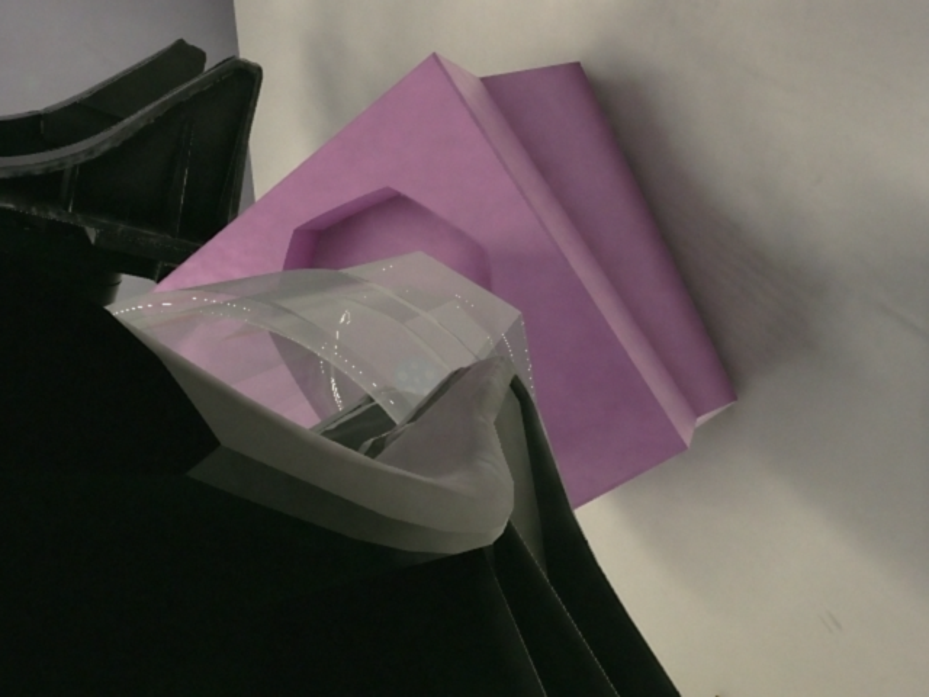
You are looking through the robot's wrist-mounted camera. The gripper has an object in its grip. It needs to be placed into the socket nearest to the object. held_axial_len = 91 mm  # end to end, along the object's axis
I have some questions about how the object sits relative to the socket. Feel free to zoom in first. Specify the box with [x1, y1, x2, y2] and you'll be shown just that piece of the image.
[130, 147, 680, 697]
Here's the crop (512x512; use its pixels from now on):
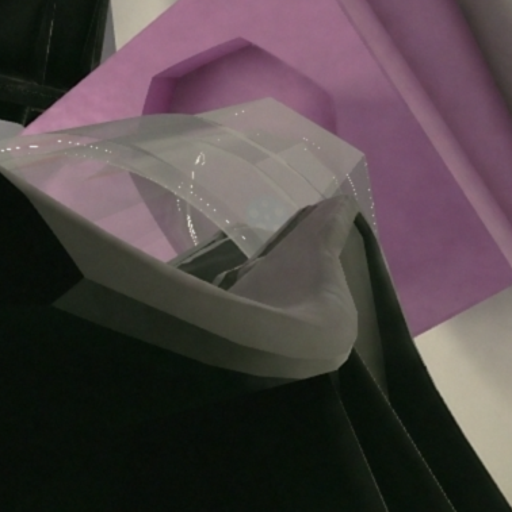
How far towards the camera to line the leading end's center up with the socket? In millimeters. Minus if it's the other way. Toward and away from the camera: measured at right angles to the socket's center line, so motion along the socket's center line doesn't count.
-8.5
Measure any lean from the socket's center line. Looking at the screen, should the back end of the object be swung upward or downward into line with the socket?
upward
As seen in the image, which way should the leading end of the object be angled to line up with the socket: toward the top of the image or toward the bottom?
bottom
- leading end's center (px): [268, 215]
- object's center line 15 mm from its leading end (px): [249, 233]
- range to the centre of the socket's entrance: 21.6 cm
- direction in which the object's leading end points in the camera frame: [0.28, -0.28, 0.92]
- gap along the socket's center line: 6.1 mm
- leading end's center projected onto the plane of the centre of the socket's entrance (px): [277, 211]
